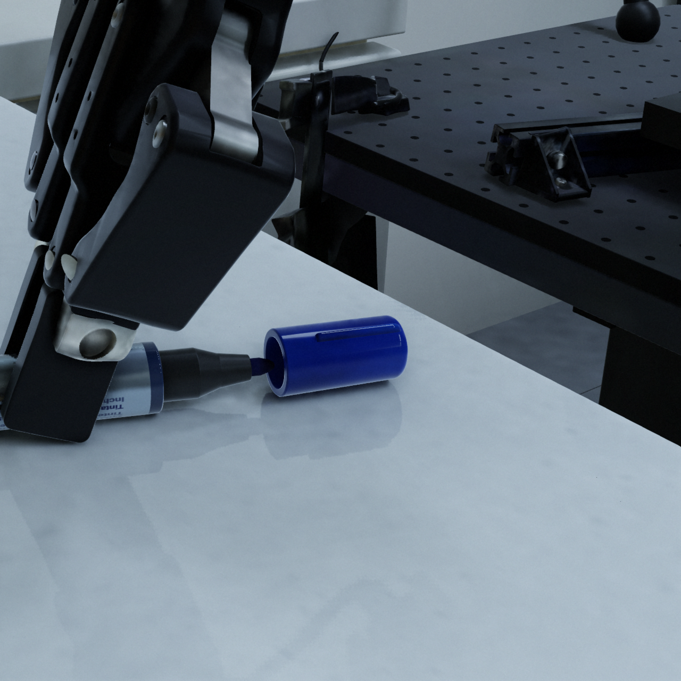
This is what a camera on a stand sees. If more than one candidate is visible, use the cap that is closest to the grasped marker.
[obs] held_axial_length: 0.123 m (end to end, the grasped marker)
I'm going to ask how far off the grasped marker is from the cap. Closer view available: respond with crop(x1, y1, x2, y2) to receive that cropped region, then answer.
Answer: crop(180, 300, 300, 420)
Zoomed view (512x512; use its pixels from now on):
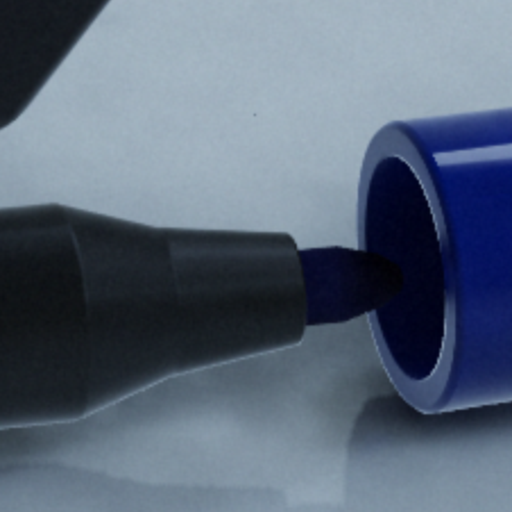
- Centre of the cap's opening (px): (405, 267)
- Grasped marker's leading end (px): (403, 277)
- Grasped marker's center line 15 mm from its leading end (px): (162, 301)
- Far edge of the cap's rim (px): (368, 273)
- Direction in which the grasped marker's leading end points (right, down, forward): [0.95, -0.09, 0.31]
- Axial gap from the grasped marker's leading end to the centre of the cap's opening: 0.1 mm
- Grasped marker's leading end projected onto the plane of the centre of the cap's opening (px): (405, 277)
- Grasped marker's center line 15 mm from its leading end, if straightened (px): (167, 310)
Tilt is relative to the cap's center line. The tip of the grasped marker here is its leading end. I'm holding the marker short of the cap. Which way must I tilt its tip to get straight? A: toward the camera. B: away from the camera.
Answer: B
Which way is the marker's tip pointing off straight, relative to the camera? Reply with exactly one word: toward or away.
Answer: toward
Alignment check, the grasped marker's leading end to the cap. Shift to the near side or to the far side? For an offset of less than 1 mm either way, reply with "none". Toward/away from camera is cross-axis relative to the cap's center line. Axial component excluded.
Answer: none
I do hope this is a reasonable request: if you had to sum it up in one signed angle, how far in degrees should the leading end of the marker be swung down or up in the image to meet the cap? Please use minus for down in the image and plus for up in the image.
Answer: +2°
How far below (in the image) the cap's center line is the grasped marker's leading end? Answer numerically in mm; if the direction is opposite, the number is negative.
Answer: 0.6
